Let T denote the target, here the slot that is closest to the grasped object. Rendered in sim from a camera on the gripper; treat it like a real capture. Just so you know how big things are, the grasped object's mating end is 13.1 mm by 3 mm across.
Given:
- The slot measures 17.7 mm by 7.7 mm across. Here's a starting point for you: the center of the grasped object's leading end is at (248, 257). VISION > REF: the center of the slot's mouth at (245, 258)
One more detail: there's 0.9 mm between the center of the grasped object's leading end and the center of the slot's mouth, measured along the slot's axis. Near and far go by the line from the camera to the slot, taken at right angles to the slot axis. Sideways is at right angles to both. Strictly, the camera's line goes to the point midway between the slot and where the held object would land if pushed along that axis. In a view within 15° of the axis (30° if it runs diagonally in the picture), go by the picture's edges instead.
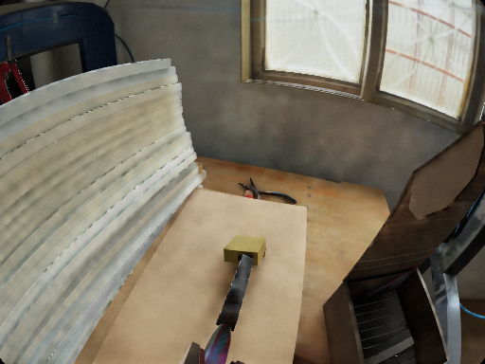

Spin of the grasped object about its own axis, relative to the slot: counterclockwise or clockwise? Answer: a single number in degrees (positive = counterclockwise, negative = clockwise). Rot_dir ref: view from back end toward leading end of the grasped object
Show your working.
Across its leading end, its midline runs from (242, 254) to (253, 259)
Matched to the slot, that would run from (242, 257) to (254, 257)
So it's rolled about 25° clockwise
Answer: -25

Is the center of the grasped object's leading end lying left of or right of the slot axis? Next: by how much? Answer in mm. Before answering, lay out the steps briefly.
Leading end at (248, 257), slot at (245, 258)
Gap along the axis ≈ 0.9 mm
Pushed straight in, it lands at (248, 256)
Its miss has a component of 1.4 px right
Scale that way ≈ 0.93 px/mm
Offset = 1.4 / 0.93 = 1.5 mm
Answer: 1.5 mm right

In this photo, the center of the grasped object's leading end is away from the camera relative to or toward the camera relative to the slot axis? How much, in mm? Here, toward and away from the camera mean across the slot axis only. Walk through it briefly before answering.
Leading end at (248, 257), slot at (245, 258)
Gap along the axis ≈ 0.9 mm
Pushed straight in, it lands at (248, 256)
Its miss has a component of 3.1 px toward the camera
Scale that way ≈ 0.79 px/mm
Offset = 3.1 / 0.79 = 3.9 mm
Answer: 3.9 mm toward

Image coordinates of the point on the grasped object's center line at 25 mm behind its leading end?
(244, 269)

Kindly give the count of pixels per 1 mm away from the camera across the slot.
0.8

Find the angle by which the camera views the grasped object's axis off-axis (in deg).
30

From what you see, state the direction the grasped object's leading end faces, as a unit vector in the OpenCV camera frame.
[0.17, -0.14, 0.98]

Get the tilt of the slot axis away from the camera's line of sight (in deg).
31

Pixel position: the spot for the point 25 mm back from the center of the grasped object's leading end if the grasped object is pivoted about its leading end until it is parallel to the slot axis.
(241, 268)
